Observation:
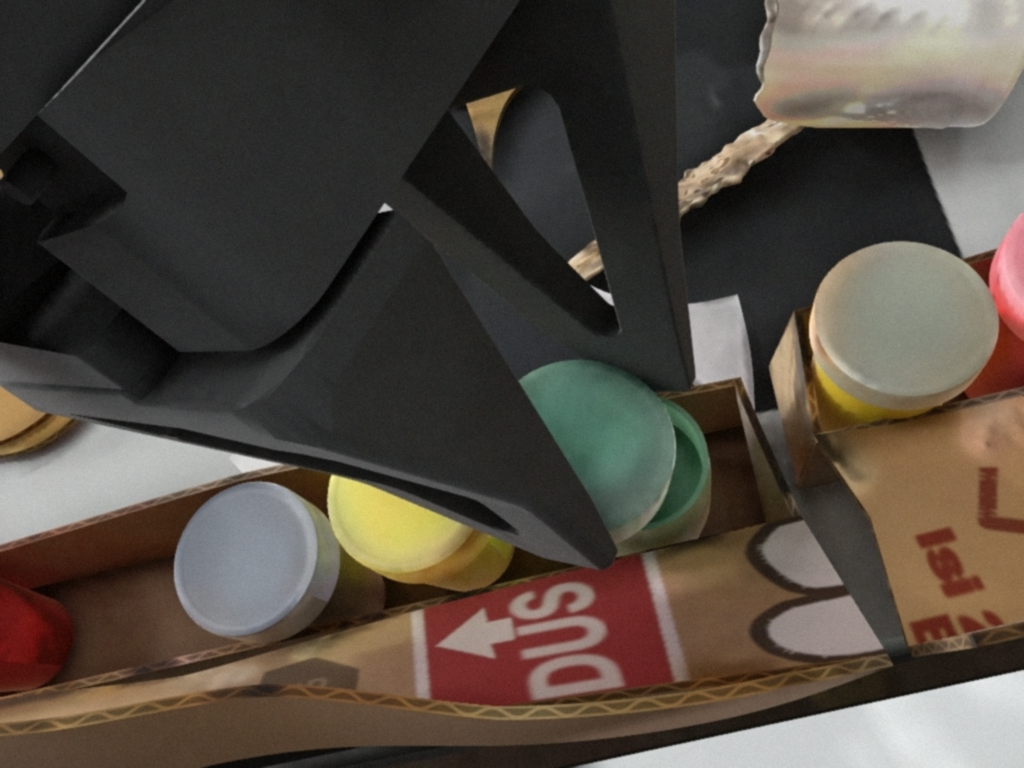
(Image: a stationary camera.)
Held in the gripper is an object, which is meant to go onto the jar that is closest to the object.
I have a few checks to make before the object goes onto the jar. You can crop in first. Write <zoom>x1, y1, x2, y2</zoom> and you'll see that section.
<zoom>380, 240, 790, 650</zoom>
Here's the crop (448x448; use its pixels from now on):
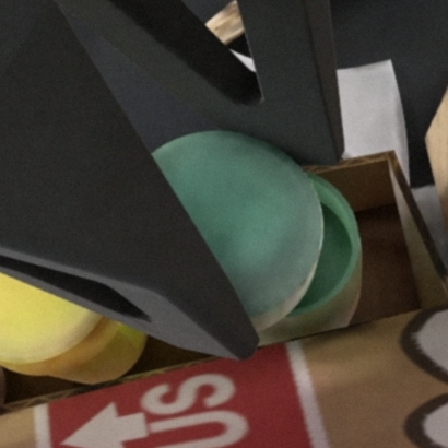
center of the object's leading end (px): (217, 243)
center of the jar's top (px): (279, 240)
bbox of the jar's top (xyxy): [202, 167, 359, 317]
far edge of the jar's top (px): (255, 170)
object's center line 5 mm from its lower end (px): (218, 230)
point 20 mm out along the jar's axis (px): (269, 200)
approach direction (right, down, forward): [0.19, 0.36, 0.91]
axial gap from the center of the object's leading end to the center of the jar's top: 8.5 mm
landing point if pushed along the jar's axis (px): (224, 258)
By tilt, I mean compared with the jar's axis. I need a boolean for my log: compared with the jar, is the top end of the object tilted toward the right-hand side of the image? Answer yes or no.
yes
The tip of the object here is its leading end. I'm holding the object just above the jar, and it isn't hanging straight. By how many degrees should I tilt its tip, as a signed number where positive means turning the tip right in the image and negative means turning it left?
9°
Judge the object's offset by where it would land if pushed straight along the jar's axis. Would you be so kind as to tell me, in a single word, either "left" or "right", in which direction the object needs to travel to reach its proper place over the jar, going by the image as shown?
right
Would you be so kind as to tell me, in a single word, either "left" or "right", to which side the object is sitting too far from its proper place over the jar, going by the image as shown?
left
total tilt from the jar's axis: 9°
